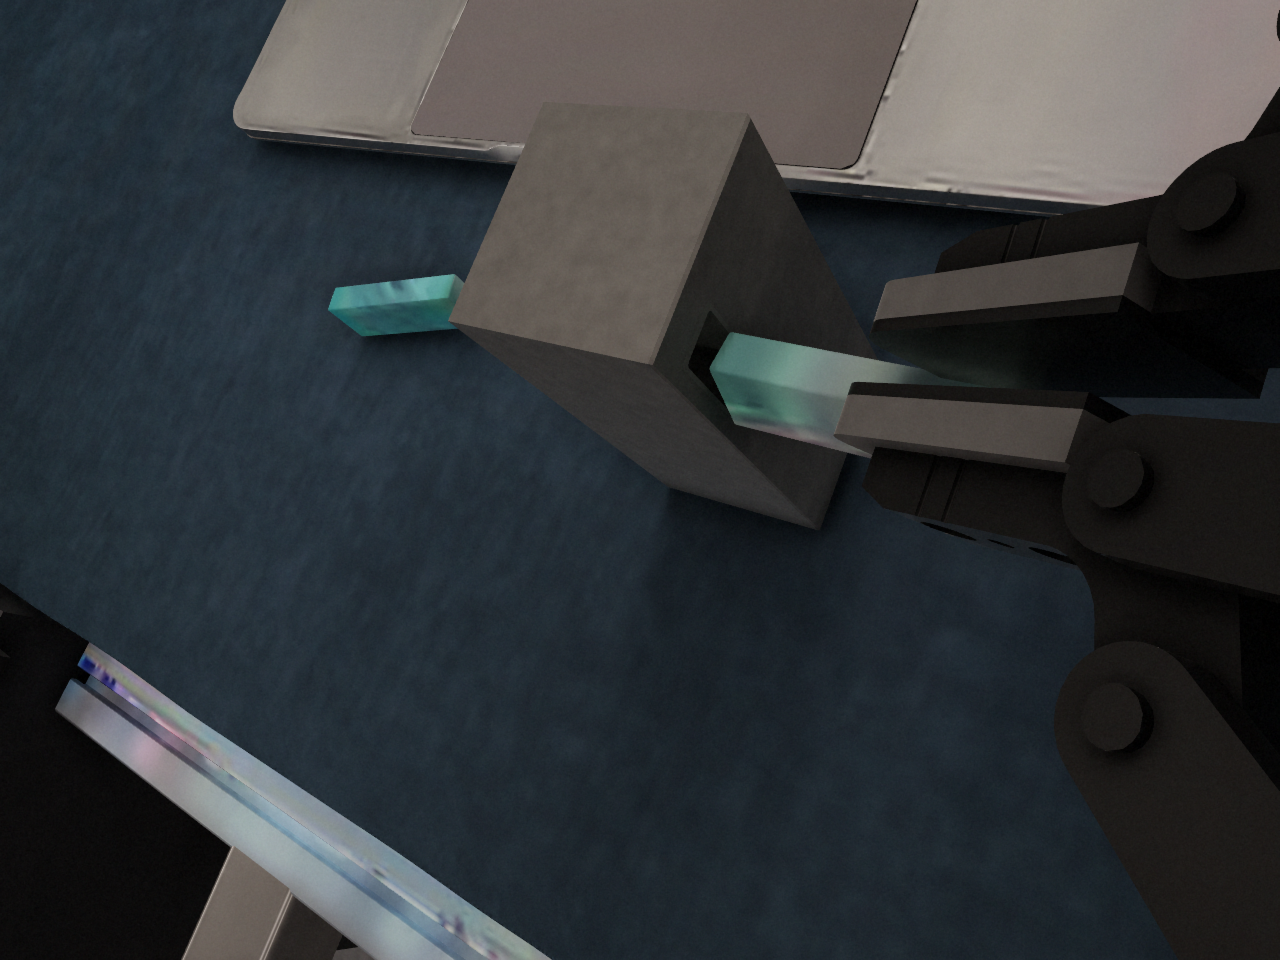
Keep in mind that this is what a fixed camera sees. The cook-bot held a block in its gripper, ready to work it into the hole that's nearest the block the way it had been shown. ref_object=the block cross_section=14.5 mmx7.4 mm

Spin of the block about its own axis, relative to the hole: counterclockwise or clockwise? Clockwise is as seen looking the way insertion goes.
clockwise
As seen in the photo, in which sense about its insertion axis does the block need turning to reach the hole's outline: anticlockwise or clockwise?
anticlockwise
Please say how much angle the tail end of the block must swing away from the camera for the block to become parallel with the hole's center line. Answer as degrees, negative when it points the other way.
2
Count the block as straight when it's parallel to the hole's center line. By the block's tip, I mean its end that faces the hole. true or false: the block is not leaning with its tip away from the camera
false
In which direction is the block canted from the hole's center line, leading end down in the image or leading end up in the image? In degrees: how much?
0°
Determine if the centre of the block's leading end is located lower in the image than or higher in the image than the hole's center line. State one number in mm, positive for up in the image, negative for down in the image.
-2.3
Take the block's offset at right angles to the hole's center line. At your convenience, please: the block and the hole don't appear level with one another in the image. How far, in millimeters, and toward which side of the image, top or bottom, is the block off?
Toward the bottom, 2.3 mm
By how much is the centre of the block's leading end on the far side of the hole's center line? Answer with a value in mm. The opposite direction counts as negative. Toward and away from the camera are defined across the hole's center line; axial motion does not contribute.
3.7
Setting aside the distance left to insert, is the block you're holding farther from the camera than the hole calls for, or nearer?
Farther
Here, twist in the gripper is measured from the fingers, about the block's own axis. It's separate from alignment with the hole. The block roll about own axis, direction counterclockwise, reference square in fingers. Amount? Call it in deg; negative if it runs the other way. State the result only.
-21
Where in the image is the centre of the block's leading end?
(731, 379)
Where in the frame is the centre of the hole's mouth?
(718, 361)
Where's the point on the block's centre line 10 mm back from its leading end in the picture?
(790, 392)
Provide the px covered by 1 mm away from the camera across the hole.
3.1
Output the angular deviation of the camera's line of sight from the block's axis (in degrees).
62
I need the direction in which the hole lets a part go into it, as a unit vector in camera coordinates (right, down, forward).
[-0.83, -0.24, 0.51]
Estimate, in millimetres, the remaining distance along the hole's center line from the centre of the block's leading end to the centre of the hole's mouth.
0.8 mm
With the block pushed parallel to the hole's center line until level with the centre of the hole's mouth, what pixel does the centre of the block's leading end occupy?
(726, 378)
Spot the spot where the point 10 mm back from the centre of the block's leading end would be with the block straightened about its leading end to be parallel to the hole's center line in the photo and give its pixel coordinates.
(791, 391)
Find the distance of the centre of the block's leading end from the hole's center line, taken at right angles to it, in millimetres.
4.4
